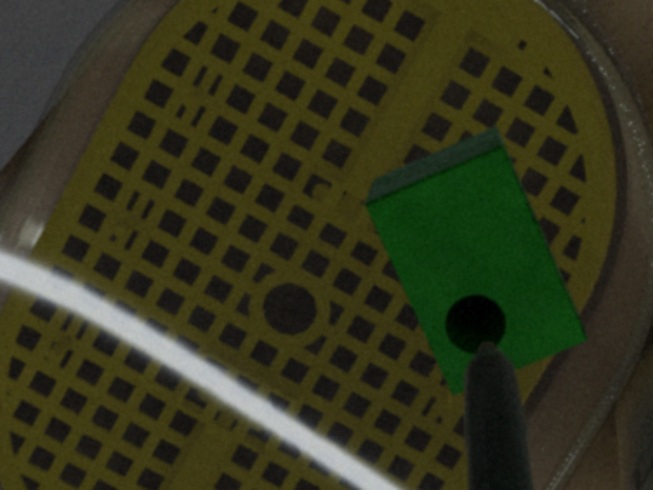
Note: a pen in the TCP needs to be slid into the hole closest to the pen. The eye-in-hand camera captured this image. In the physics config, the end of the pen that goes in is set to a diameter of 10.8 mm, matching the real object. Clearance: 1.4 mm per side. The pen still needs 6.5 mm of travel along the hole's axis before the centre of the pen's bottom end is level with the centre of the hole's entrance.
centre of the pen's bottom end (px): (487, 347)
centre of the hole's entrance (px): (475, 324)
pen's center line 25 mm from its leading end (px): (491, 390)
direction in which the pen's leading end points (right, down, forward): [0.03, -0.15, 0.99]
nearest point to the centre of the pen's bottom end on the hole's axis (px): (476, 333)
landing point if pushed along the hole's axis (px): (486, 337)
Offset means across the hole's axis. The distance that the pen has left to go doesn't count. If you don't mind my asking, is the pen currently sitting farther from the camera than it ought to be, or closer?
farther
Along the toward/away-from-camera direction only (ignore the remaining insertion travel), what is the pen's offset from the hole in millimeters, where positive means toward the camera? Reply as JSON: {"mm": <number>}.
{"mm": -3.3}
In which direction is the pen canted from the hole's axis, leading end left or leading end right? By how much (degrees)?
0°
